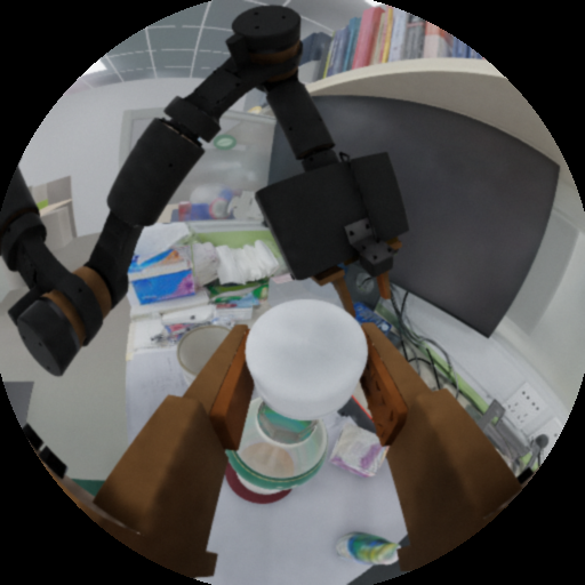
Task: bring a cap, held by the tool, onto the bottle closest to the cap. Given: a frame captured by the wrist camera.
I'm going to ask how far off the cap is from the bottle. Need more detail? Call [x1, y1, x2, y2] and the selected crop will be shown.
[230, 290, 420, 480]
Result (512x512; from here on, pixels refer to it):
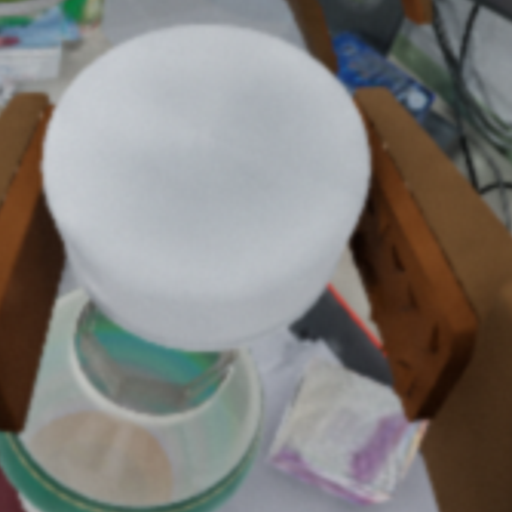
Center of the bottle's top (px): [163, 318]
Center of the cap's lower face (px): [204, 217]
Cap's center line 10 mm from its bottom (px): [205, 171]
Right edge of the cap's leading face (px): [339, 252]
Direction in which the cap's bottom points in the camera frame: [0.04, 0.73, 0.68]
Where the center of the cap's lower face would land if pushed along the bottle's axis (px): [161, 328]

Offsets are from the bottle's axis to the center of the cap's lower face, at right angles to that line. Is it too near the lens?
Yes

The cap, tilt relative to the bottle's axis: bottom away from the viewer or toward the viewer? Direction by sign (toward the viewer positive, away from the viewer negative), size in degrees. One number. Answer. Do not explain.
-14

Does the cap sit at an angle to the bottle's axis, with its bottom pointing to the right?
Yes

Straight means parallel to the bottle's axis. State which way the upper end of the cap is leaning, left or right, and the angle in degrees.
Left, 8 degrees
